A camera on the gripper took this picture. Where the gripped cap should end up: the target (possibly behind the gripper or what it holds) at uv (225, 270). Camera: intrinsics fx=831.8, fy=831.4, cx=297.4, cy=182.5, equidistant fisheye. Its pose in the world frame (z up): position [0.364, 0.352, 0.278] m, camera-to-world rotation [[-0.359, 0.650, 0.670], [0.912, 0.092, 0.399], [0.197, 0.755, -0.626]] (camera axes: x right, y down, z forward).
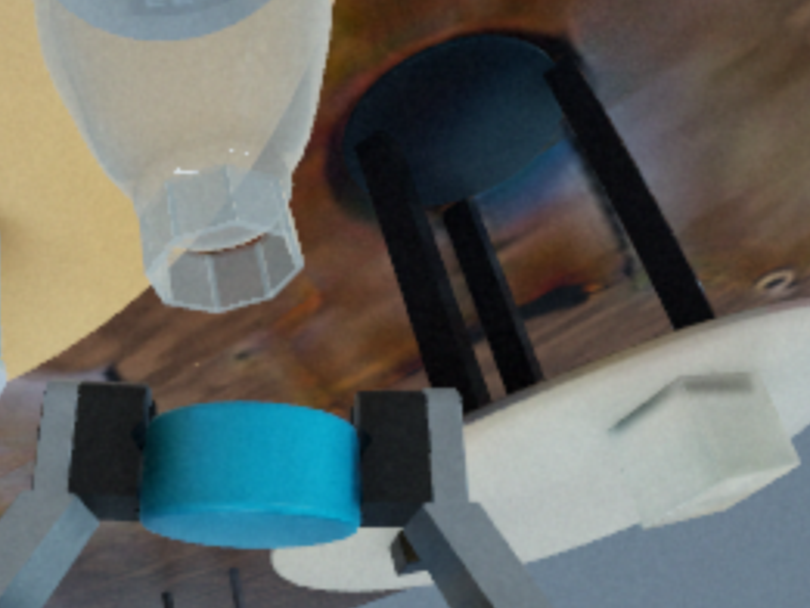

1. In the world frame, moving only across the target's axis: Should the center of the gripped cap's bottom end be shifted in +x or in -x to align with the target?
-x

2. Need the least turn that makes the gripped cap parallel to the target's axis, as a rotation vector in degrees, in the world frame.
[-9, -9, 0]

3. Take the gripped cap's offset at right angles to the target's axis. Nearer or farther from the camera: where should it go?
nearer

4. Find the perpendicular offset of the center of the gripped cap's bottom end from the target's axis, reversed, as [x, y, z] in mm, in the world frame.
[-4.0, -1.1, 0.0]

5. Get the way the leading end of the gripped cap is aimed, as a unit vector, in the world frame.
[-0.16, 0.16, -0.97]

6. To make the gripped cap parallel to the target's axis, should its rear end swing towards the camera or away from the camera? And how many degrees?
5 degrees towards

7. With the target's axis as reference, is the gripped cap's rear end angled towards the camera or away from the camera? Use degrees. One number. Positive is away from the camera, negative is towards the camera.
5

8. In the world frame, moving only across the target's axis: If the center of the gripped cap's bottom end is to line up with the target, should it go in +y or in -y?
-y

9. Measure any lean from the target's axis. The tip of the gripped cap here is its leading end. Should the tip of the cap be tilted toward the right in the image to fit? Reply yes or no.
no

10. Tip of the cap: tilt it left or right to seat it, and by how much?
Left by 12°

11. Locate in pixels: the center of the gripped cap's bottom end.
x=252, y=432

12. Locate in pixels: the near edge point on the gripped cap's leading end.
x=243, y=397

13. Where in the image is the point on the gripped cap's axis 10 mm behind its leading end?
x=250, y=498

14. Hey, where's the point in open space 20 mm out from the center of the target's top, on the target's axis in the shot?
x=246, y=382

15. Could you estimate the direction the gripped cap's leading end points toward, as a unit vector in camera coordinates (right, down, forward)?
[0.01, -0.83, 0.56]

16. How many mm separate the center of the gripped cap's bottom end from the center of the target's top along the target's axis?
26 mm

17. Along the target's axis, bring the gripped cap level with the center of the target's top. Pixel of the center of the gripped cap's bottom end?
x=224, y=284

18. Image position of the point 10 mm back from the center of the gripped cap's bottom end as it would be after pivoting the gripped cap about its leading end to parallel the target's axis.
x=264, y=495

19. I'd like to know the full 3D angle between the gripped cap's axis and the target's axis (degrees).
13
